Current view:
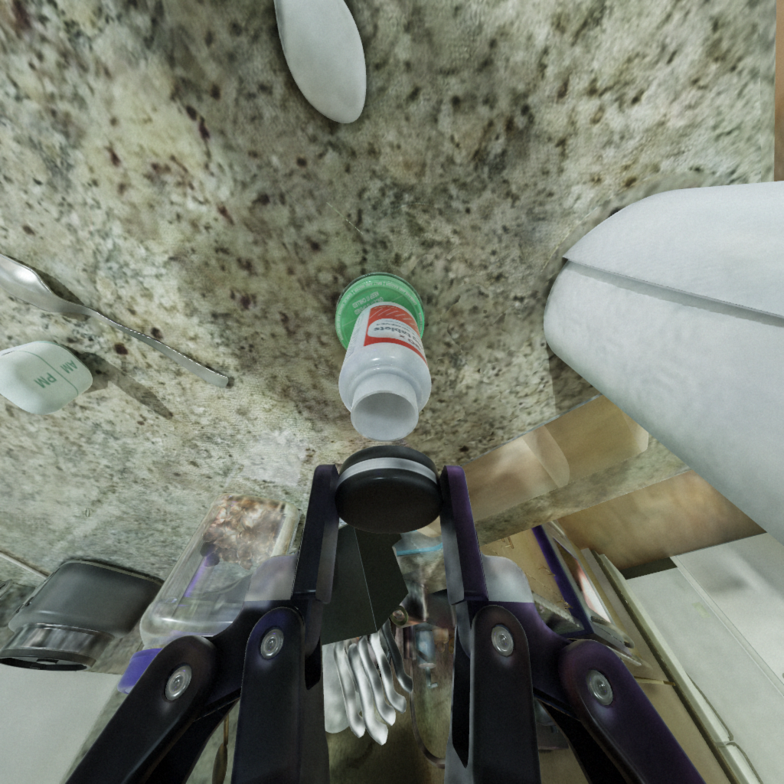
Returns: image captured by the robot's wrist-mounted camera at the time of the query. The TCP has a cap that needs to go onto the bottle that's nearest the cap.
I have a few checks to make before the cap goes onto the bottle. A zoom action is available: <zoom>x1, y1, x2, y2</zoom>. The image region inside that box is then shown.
<zoom>280, 320, 510, 550</zoom>
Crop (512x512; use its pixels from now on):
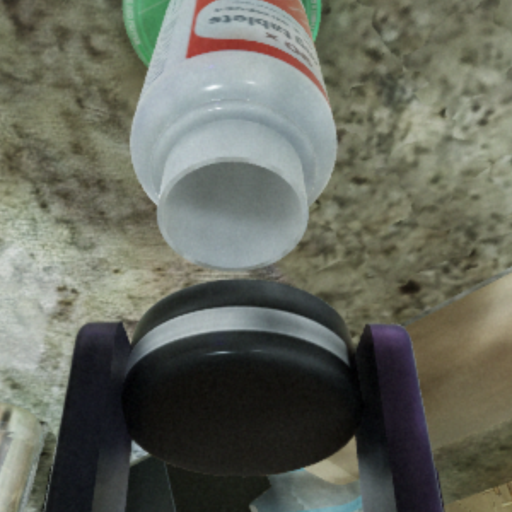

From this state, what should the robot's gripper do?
Swing the cap's tail end 2 degrees nearer to the camera, pivoting on its leading end. Move the cap 0.19 cm to the left and 0.99 cm nearer to the camera. Then guide it straight on.
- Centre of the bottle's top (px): (232, 218)
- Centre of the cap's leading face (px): (242, 348)
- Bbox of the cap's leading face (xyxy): [132, 276, 351, 405]
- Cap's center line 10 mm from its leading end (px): (241, 400)
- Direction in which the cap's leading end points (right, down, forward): [0.00, -0.61, 0.79]
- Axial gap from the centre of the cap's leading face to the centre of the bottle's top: 2.47 cm
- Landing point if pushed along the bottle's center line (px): (241, 252)
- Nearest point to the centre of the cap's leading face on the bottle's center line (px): (231, 313)
